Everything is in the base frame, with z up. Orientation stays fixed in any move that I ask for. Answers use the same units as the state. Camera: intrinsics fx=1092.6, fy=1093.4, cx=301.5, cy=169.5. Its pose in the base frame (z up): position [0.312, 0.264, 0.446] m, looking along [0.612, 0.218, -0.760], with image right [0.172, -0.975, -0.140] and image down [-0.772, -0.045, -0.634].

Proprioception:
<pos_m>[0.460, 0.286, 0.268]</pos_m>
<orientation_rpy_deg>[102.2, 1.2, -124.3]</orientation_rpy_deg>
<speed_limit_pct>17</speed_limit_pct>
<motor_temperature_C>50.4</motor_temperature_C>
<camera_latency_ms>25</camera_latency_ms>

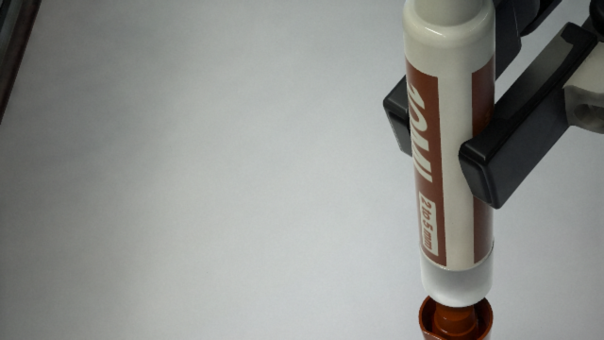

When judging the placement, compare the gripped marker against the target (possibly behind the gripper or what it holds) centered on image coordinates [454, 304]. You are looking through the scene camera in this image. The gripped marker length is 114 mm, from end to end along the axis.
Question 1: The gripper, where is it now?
[0.460, 0.286, 0.268]
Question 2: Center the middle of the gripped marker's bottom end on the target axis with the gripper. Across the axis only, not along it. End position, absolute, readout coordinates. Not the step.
[0.454, 0.286, 0.268]
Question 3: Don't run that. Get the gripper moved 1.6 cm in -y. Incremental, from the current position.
[0.000, -0.016, 0.000]
